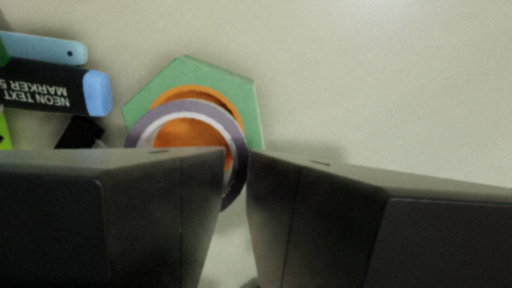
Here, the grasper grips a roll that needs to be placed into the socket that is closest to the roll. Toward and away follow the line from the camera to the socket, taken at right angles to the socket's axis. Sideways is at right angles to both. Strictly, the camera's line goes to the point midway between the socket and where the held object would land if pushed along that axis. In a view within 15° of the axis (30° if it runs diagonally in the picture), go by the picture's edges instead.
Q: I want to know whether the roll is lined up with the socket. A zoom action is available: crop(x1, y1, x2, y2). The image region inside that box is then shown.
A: crop(110, 50, 320, 260)
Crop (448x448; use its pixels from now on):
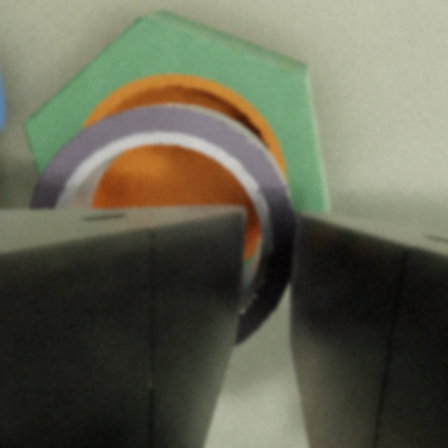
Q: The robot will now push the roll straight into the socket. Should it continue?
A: No. Swing the roll's tail end 11° away from the camera, pivoting on its leading end. Shift the roll 3.2 mm left and 8.9 mm away from the camera. Then slide it straight in.
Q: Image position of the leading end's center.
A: [177, 219]
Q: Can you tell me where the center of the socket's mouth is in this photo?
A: [180, 181]
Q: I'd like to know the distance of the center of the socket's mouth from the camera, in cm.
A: 14.7 cm
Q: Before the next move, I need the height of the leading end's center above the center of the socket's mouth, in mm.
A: 37.5
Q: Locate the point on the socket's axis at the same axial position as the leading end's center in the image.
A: [133, 252]
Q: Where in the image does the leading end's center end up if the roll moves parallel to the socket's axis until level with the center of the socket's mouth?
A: [213, 155]
